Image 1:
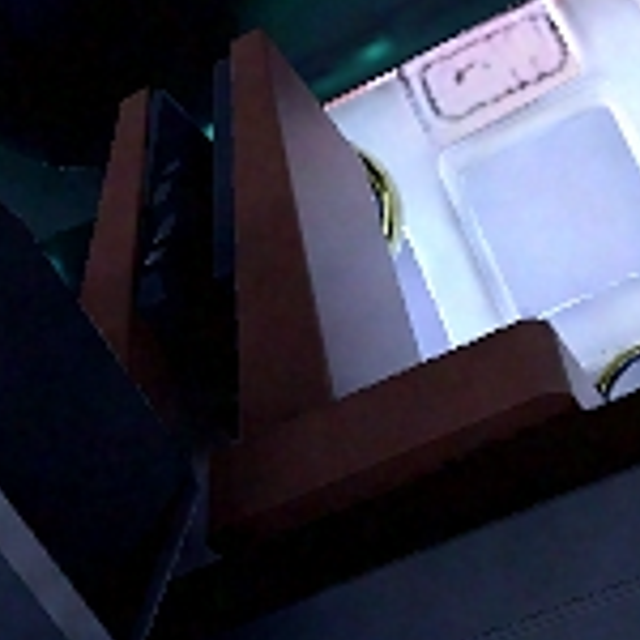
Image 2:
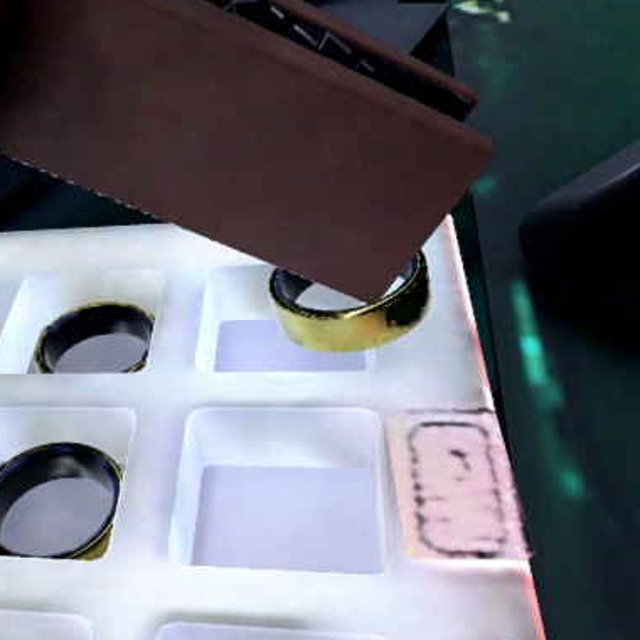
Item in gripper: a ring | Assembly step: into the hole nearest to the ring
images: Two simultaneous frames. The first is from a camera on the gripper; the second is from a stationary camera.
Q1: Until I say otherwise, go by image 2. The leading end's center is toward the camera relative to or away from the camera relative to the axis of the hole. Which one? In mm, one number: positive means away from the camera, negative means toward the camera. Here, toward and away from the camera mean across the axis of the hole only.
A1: -4.7
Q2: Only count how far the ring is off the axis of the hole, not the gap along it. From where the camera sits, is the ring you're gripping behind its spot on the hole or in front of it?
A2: In front
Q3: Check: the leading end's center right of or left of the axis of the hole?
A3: right
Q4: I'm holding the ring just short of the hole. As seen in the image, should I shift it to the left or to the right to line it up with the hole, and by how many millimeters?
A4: To the left, 10.6 mm
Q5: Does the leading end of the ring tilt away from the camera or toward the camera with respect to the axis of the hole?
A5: toward
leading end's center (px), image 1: (328, 219)
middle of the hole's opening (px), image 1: (336, 302)
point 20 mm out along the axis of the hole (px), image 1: (287, 288)
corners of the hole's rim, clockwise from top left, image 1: (226, 257), (384, 181), (456, 352), (286, 429)
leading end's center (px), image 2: (352, 307)
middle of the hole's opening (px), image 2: (284, 313)
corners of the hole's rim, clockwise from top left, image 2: (210, 267), (366, 261), (375, 369), (195, 371)
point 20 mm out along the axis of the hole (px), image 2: (278, 213)
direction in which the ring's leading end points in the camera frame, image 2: [0.32, 0.79, 0.53]
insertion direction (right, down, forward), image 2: [0.18, 0.76, 0.62]
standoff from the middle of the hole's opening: 4.8 mm
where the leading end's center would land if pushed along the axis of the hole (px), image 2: (352, 330)
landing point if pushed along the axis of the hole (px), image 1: (338, 224)
